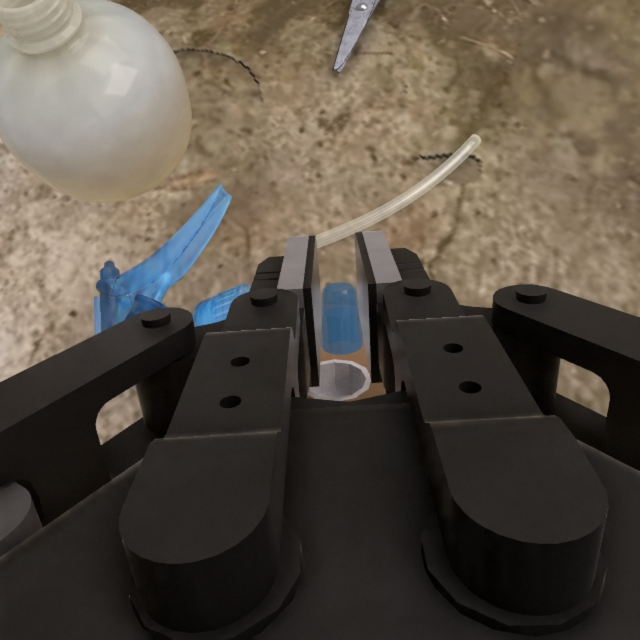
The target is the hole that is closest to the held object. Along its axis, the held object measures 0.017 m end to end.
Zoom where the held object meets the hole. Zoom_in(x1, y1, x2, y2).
zoom_in(210, 220, 400, 410)
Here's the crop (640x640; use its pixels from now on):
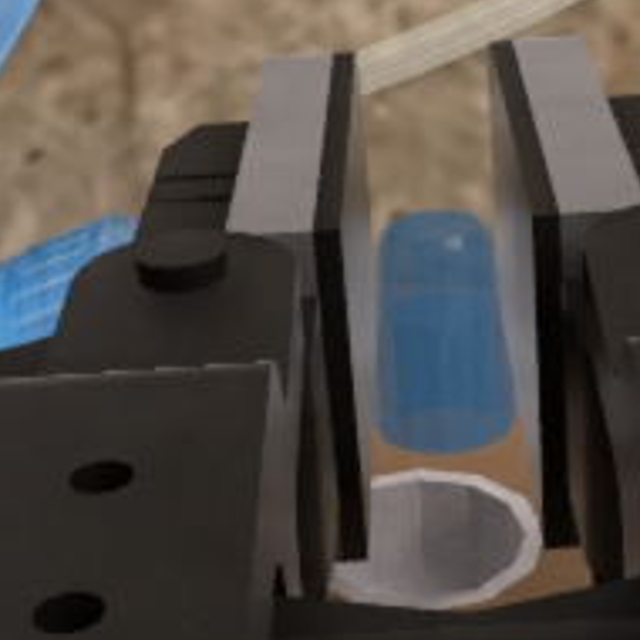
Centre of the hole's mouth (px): [421, 536]
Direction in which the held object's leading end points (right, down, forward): [0.07, 0.93, 0.36]
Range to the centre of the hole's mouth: 16.1 cm
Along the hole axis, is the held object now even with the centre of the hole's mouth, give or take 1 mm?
No
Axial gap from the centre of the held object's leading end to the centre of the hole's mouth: 12 mm
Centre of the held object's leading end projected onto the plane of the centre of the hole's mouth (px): [450, 549]
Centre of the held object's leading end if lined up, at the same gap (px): [415, 415]
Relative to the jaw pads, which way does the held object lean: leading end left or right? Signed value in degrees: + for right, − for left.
0
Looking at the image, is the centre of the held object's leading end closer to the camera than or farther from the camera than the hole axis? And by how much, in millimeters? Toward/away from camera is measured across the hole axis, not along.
2 mm closer
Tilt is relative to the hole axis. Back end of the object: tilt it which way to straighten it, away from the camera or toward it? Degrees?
Toward the camera, 8°
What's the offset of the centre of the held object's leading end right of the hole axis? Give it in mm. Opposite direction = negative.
2
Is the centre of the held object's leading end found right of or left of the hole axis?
Right
